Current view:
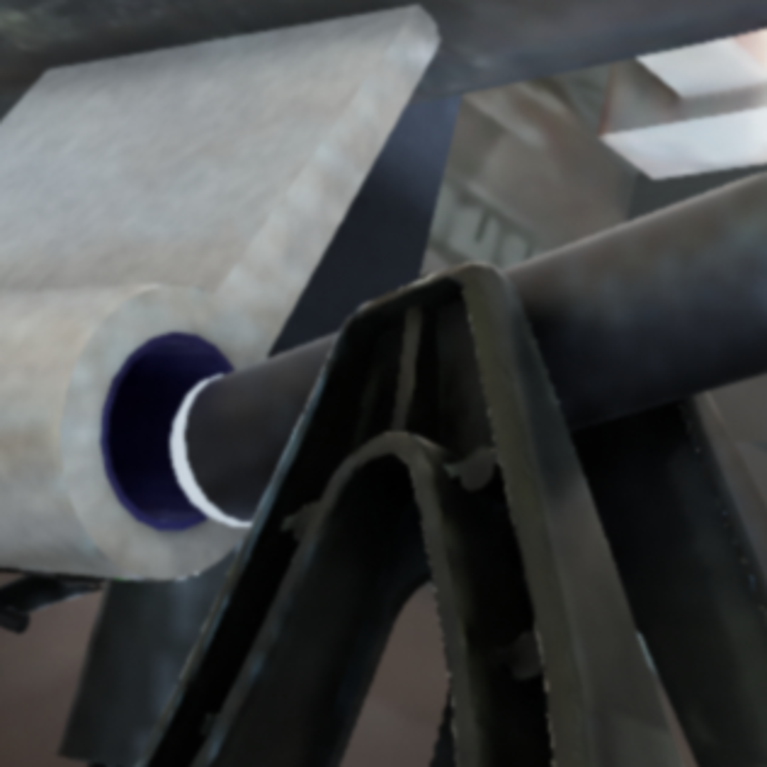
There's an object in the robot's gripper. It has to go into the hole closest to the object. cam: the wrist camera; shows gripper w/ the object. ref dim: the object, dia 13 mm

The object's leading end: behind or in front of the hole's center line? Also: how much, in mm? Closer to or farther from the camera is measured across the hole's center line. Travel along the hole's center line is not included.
behind, 1 mm

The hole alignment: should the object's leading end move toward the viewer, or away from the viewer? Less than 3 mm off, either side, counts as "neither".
neither

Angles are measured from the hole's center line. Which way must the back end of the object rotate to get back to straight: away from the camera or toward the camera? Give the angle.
Away from the camera, 4°

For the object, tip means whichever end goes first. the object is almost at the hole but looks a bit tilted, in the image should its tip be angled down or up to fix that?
its tip should be angled up.
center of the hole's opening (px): (178, 430)
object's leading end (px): (217, 456)
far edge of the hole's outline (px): (242, 433)
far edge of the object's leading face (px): (269, 456)
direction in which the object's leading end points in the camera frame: [-0.75, 0.30, 0.58]
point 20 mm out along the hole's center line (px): (350, 434)
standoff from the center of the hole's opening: 4 mm
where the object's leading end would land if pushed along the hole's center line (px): (181, 455)
